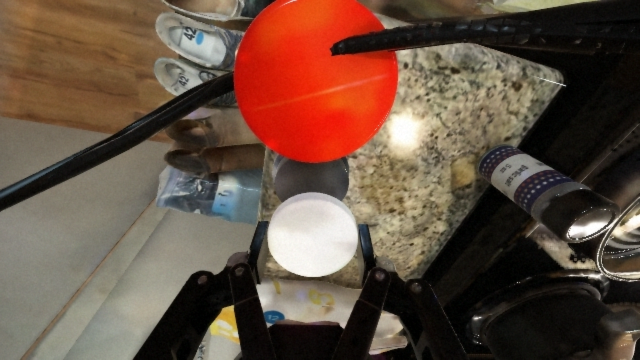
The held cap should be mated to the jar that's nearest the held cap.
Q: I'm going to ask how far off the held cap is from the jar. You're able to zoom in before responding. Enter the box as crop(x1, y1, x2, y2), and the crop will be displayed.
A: crop(190, 100, 400, 310)
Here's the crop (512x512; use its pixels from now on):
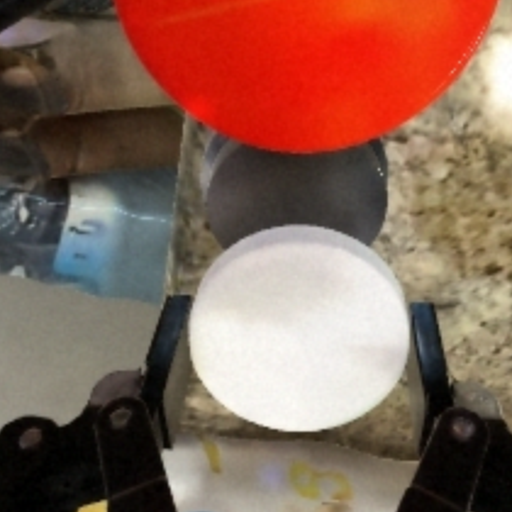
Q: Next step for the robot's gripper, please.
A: Swing the held cap's tail end 5° right and 12° away from the camera, pivoting on its leading end. Shift the held cap 2 mm right and 26 mm towards the camera. Then push it straight on.
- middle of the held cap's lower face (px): (300, 322)
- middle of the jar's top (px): (298, 210)
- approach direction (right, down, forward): [-0.08, -0.55, 0.83]
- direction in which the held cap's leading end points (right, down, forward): [0.01, -0.37, 0.93]
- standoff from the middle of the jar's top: 23 mm
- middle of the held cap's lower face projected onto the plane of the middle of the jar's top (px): (296, 272)
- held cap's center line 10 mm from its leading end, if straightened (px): (302, 347)
